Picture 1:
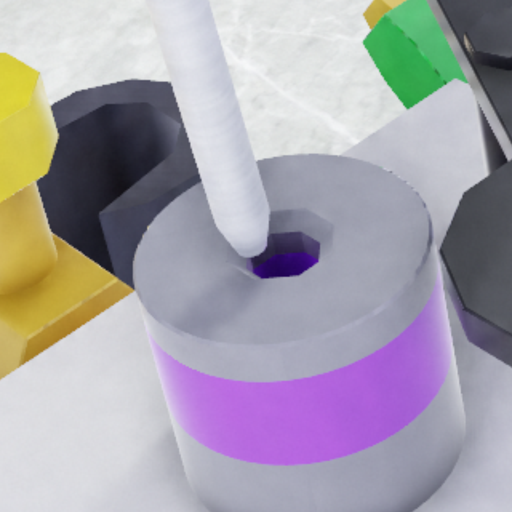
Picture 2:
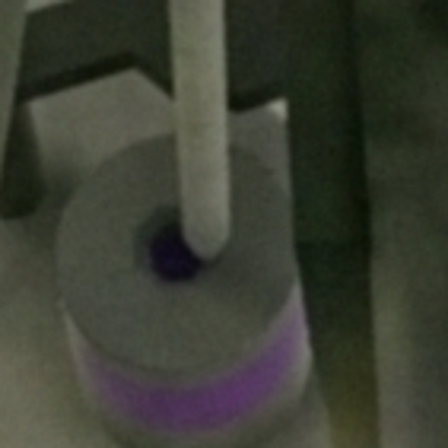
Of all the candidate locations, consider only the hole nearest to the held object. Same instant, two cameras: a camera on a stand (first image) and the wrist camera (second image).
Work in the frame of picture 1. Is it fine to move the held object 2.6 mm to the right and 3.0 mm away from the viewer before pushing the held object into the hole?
Not yet. Swing the held object's tail end 3° to the right and 2° away from the viewer, pivoting on its leading end. Then make that move, and slide it straight in.

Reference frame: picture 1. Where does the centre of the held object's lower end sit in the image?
(252, 249)

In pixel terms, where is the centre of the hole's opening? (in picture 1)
(280, 243)

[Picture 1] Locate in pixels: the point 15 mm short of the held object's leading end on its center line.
(213, 119)

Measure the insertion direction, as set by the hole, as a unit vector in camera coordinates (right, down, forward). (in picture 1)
[0.20, 0.85, 0.48]

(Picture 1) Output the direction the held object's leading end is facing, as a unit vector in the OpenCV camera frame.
[0.25, 0.82, 0.52]

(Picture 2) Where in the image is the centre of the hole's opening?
(176, 245)

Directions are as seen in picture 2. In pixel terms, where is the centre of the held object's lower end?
(207, 248)

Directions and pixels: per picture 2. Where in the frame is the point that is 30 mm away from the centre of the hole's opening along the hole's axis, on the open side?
(152, 97)

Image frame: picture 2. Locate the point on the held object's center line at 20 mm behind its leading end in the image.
(202, 157)

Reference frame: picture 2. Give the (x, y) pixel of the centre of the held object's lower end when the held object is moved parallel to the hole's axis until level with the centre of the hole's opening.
(208, 259)

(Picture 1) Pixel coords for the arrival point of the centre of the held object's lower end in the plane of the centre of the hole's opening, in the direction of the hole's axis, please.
(257, 269)
